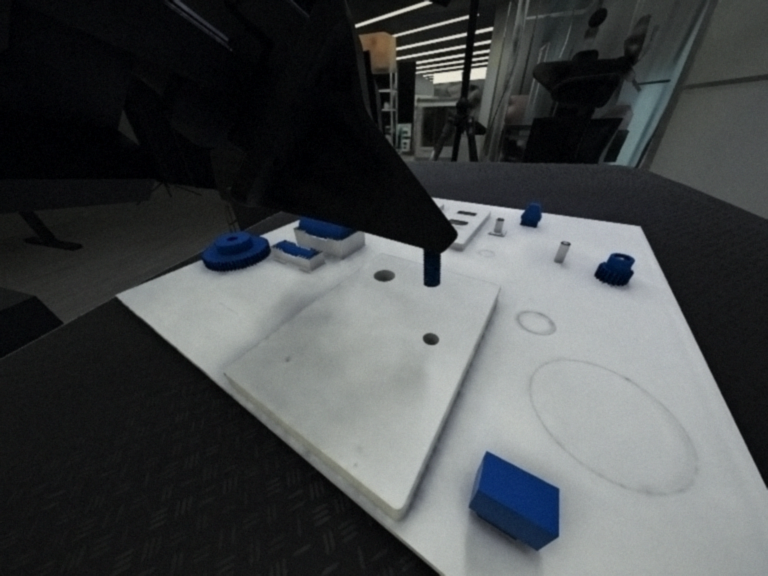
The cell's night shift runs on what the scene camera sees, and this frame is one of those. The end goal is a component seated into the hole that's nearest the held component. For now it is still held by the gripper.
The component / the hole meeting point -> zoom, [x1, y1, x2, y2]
[350, 230, 490, 370]
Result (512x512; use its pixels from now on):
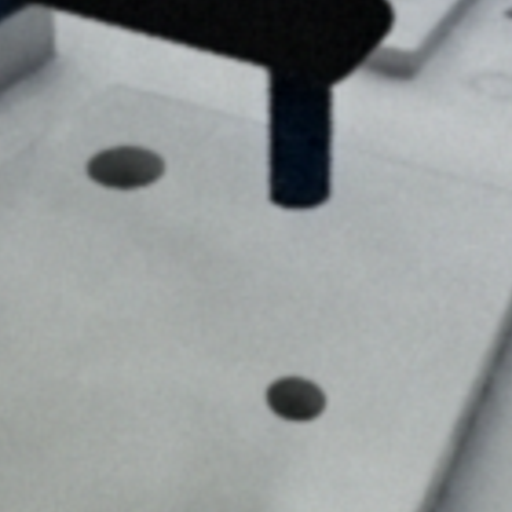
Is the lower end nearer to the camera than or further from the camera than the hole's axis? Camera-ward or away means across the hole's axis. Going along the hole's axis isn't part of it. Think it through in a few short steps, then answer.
Lower end at [299, 196], hole at [296, 398]
Gap along the axis ≈ 35.3 mm
Pushed straight in, it lands at [281, 381]
Its miss has a component of 14.4 px further from the camera
Scale that way ≈ 4.63 px/mm
Offset = 14.4 / 4.63 = 3.1 mm
=> further
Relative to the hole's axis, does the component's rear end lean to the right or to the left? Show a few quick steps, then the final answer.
Lower end at [299, 196]
10 mm back along its center line: [299, 127]
If it were straight, that would be at [306, 133]
The difference has a component of 6.9 px to the left
At about 7.79 px/mm, that's 6.9 / 7.79 = 0.9 mm
Its rear end leans asin(0.9 / 10) = 5° that way, so its lower end points to the right
=> left
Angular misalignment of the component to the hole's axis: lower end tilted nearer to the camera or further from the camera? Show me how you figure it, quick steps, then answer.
If it were straight, the component would be seen about 56° from end-on
It's seen about 65° from end-on
Its rear end leans 65 - 56 = 9° further from the camera, so its lower end points nearer to the camera
=> nearer
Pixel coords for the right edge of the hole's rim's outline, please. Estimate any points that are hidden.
[326, 402]
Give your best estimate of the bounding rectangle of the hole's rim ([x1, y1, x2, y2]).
[267, 377, 326, 420]
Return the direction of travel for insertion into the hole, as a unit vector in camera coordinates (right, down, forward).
[0.03, 0.82, 0.58]
